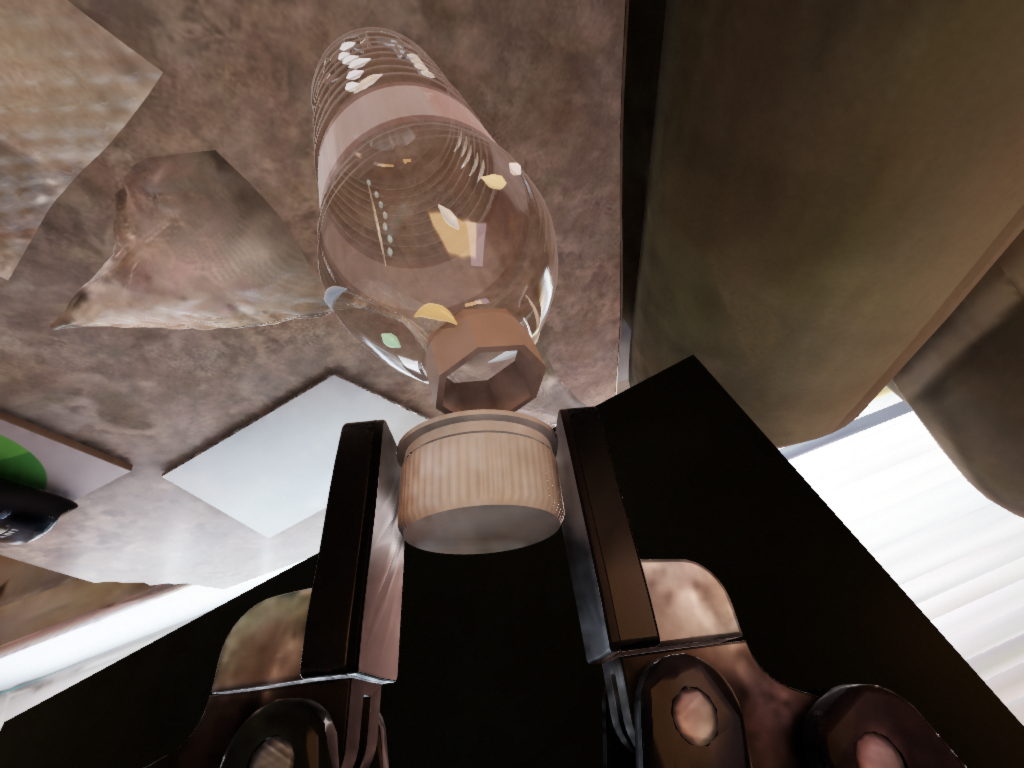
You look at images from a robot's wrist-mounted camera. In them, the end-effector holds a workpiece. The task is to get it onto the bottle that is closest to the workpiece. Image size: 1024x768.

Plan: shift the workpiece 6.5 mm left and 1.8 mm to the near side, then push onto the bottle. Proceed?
No. That move goes the wrong way. Tilt the workpiece's tail end 13° right and 4° to the near side, pivoting on its leading end. Shift the workpiece 6.5 mm right and 1.8 mm to the near side. Then push it straight on.
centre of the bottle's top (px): (491, 387)
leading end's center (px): (479, 450)
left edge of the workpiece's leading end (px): (401, 461)
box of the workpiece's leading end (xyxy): [397, 407, 558, 482]
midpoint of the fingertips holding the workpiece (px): (477, 438)
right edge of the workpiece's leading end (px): (558, 439)
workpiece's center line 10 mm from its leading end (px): (481, 501)
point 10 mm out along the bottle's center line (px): (505, 424)
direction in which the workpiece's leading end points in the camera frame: [-0.09, -0.81, 0.58]
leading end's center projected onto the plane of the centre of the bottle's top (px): (463, 403)
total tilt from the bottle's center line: 14°
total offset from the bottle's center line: 6.8 mm
